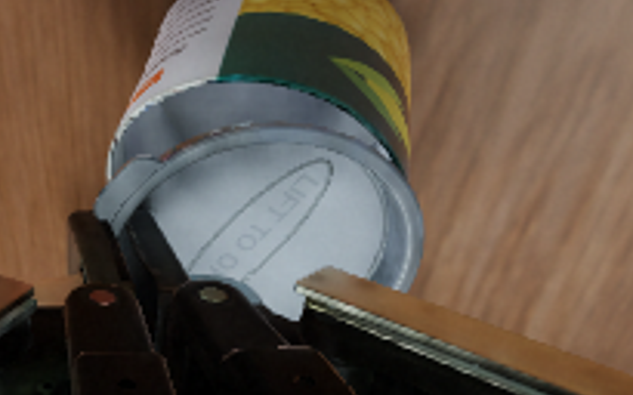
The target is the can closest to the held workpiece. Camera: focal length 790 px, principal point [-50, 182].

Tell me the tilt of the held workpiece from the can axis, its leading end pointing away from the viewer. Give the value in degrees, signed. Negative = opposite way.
13.4
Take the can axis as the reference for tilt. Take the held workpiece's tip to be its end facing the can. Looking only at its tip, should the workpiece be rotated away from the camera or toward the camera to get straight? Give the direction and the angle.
Toward the camera, 13.4°
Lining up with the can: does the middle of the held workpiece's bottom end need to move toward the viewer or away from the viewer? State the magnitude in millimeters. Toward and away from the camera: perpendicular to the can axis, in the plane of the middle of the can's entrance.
toward, 3 mm
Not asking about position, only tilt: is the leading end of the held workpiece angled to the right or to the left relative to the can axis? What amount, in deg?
left, 19.2°
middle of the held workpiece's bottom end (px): [244, 241]
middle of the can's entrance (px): [246, 195]
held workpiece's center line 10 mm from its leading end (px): [255, 268]
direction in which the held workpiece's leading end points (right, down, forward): [0.08, -0.50, 0.86]
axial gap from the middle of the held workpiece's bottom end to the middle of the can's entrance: 12 mm
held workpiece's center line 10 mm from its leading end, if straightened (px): [237, 274]
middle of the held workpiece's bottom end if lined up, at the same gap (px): [238, 231]
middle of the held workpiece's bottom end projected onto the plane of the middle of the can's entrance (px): [251, 205]
